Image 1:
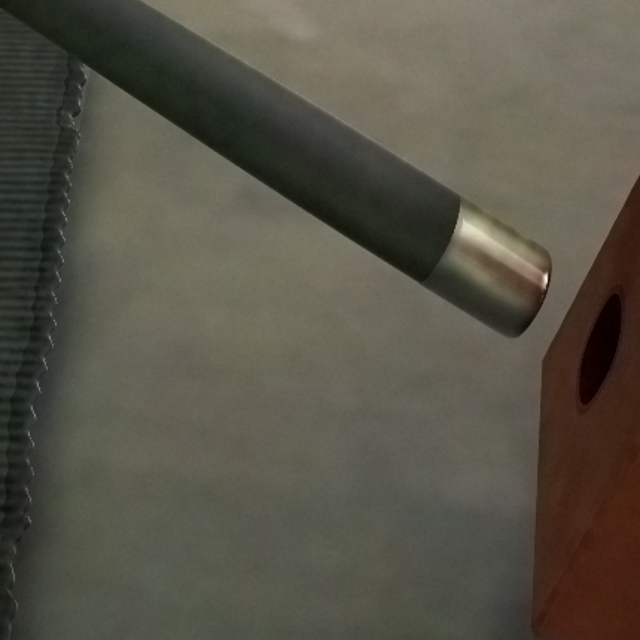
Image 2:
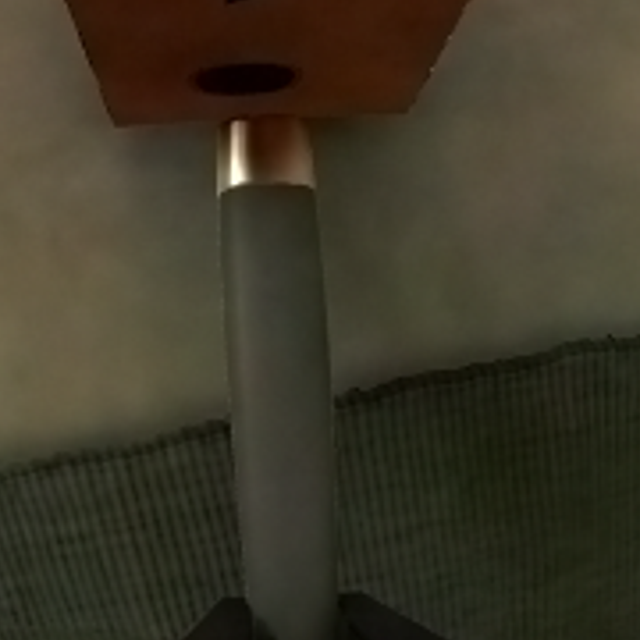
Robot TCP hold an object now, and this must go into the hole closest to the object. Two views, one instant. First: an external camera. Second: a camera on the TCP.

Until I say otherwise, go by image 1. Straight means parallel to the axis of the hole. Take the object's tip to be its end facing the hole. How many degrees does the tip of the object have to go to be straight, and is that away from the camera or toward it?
4°, toward the camera

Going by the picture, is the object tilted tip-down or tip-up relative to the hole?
tip-down

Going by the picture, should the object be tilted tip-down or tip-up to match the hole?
tip-up

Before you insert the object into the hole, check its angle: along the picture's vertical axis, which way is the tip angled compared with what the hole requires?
Down

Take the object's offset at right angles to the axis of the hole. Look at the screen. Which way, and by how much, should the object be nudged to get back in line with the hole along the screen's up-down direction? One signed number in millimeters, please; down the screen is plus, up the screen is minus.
+2.8 mm

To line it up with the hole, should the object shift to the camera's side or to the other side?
the other side

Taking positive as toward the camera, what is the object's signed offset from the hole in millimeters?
+3.7 mm

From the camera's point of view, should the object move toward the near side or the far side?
Toward the far side.
